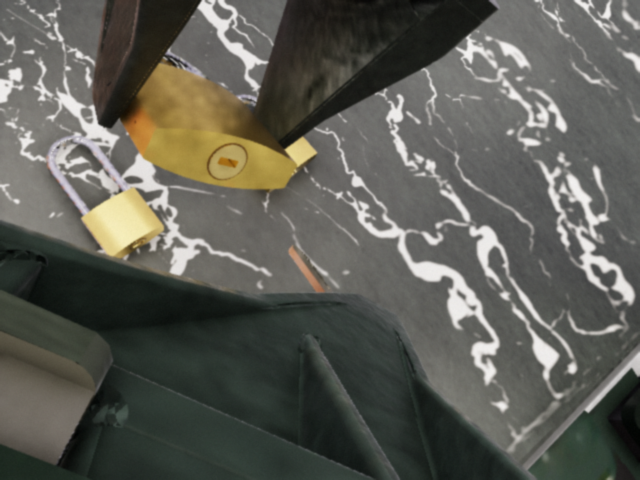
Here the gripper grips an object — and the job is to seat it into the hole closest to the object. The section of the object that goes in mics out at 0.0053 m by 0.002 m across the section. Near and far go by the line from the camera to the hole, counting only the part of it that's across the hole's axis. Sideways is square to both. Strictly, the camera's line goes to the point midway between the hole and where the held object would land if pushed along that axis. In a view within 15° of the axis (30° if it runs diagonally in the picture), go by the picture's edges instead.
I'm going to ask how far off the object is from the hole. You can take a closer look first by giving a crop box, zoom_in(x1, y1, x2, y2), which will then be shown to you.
zoom_in(160, 120, 370, 330)
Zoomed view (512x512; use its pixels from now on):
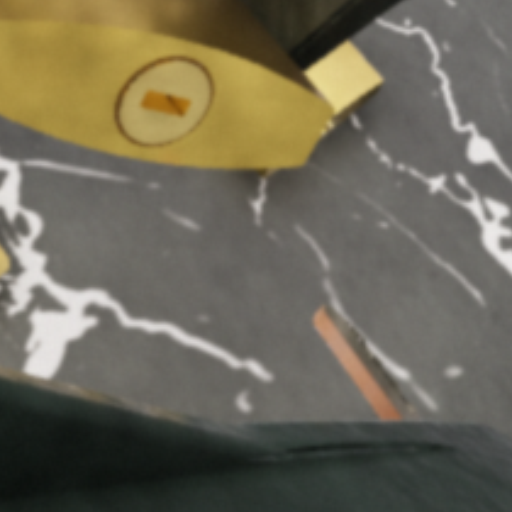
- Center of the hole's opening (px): [165, 103]
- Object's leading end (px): [322, 311]
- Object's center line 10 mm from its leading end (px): [370, 376]
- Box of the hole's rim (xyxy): [138, 89, 193, 117]
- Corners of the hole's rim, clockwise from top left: [147, 89], [193, 99], [183, 117], [138, 107]
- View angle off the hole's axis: 43.3 degrees
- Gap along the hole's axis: 33 mm
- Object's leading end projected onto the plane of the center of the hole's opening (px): [182, 127]
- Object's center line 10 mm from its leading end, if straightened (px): [372, 377]
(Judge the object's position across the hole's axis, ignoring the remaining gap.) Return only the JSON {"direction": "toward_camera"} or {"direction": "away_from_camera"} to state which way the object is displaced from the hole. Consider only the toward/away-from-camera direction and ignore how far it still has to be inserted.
{"direction": "away_from_camera"}
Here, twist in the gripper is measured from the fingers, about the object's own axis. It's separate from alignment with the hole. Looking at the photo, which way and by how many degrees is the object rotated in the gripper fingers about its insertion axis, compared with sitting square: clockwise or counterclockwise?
clockwise, 9.9°
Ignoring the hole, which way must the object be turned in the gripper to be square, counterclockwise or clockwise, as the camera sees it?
It must be turned counterclockwise in the gripper.
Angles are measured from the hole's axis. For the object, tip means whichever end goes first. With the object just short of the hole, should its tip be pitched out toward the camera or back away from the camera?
Out toward the camera
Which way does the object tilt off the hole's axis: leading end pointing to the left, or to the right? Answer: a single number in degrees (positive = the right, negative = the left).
0.9
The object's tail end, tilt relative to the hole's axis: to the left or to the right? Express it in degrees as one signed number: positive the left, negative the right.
0.9
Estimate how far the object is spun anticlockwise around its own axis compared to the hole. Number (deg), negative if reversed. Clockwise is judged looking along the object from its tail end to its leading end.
-11.2
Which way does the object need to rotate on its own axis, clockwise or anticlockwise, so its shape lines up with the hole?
Anticlockwise
